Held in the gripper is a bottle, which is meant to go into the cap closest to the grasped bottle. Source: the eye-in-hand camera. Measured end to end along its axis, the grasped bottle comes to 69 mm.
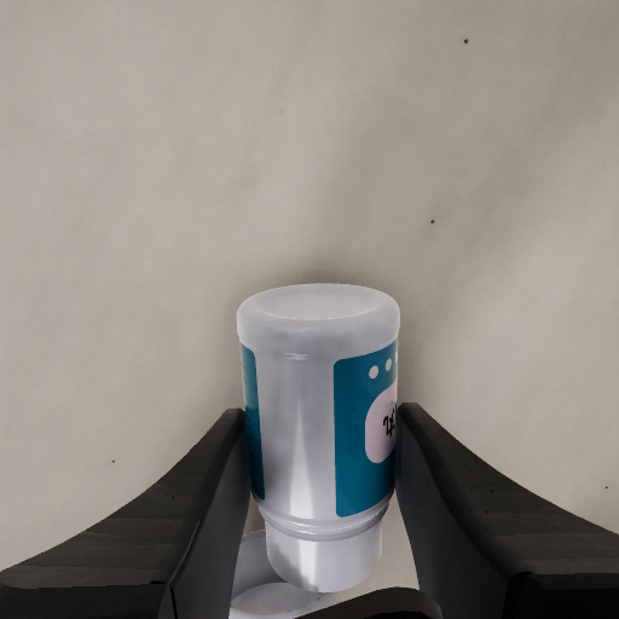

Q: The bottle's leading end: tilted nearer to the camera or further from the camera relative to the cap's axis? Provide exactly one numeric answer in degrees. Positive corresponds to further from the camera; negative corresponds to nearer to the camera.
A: 10

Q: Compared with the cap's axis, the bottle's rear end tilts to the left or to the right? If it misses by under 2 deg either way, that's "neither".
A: neither

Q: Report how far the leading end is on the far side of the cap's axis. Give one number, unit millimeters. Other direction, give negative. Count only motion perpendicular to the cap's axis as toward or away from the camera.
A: 2
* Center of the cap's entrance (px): (274, 565)
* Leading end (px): (324, 543)
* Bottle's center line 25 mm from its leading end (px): (321, 463)
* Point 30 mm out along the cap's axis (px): (270, 457)
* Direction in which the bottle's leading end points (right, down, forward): [0.03, 0.96, 0.28]
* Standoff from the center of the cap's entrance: 4 mm
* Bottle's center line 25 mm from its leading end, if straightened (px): (322, 454)
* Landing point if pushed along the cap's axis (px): (324, 558)
